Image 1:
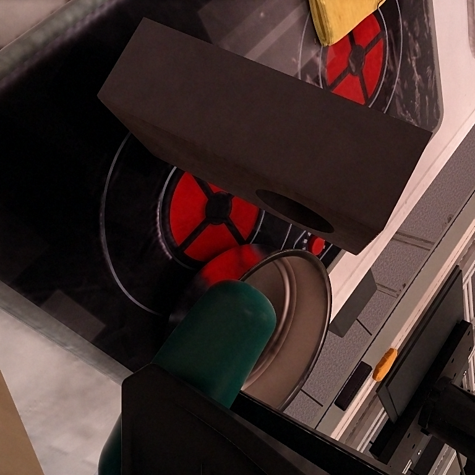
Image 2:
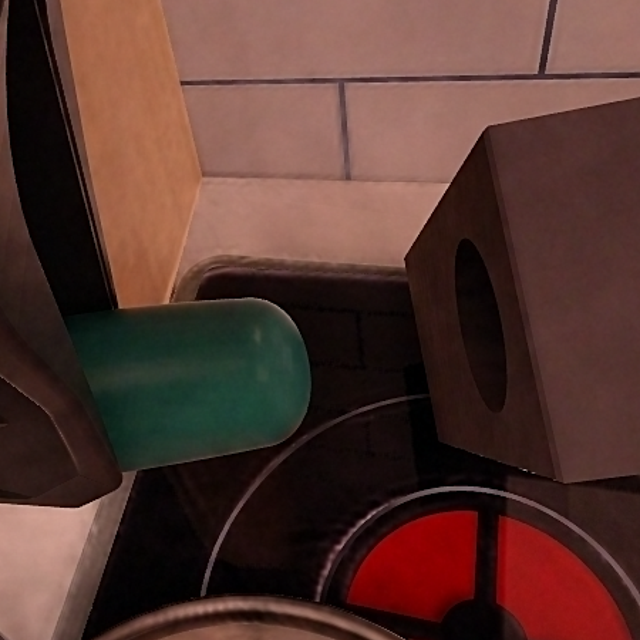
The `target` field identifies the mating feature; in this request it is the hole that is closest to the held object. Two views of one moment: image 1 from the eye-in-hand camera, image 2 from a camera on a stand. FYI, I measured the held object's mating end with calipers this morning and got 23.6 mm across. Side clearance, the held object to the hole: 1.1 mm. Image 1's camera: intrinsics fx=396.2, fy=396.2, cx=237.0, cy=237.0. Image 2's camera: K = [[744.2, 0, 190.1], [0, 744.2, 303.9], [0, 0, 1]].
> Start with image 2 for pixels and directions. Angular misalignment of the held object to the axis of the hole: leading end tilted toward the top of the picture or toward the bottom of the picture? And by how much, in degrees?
0°
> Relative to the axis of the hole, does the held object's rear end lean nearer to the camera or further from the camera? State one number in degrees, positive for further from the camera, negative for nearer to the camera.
3
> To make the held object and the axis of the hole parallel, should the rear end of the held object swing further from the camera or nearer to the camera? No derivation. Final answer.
Nearer
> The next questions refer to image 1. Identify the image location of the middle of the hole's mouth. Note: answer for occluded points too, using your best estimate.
(293, 211)
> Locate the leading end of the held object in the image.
(253, 287)
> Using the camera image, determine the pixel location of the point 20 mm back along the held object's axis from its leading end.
(217, 346)
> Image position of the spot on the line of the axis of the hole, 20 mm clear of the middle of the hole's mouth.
(261, 271)
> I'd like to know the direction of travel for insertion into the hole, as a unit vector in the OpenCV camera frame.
[0.48, -0.88, 0.08]
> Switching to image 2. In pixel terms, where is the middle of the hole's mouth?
(478, 325)
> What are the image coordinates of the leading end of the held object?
(309, 364)
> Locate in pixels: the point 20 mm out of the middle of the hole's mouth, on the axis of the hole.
(340, 346)
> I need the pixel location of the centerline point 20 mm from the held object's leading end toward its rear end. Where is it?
(180, 382)
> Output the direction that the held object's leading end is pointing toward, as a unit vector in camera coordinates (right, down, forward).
[0.97, -0.16, -0.20]
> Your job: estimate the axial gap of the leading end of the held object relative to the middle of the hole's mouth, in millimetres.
25.0
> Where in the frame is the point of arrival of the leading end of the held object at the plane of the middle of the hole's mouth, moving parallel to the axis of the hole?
(480, 338)
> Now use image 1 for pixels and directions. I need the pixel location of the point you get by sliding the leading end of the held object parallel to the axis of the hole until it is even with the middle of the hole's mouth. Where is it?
(293, 212)
